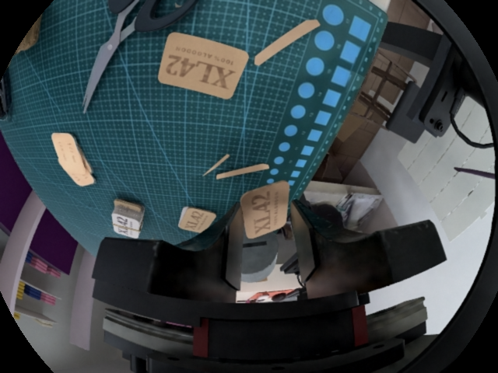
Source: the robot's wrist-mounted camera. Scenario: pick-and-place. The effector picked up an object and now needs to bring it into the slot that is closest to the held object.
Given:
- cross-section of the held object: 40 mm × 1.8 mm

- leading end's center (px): (266, 232)
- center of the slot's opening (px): (247, 245)
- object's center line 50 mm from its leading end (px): (265, 195)
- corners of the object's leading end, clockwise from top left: (250, 238), (282, 225), (283, 227), (250, 239)
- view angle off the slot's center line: 24°
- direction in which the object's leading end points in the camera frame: [0.09, 0.74, 0.66]
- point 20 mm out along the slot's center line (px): (246, 237)
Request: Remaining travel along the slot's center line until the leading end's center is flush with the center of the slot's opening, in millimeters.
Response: Can't tell exactly at this size: roughly 17 to 40 mm. A closer look would help.
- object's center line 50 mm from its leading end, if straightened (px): (267, 201)
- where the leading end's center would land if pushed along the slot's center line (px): (266, 246)
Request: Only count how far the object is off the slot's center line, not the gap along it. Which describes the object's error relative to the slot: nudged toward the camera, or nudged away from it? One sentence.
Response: It's nudged toward the camera.
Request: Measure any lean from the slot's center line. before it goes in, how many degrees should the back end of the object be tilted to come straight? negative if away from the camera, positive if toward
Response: +7°
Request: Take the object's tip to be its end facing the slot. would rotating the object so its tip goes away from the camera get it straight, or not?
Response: yes
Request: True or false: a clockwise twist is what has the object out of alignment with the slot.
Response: False
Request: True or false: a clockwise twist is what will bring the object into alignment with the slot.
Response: True
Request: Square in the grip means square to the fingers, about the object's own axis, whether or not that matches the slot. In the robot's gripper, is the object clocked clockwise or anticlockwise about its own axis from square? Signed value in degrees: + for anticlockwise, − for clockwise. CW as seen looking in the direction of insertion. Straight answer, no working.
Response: +22
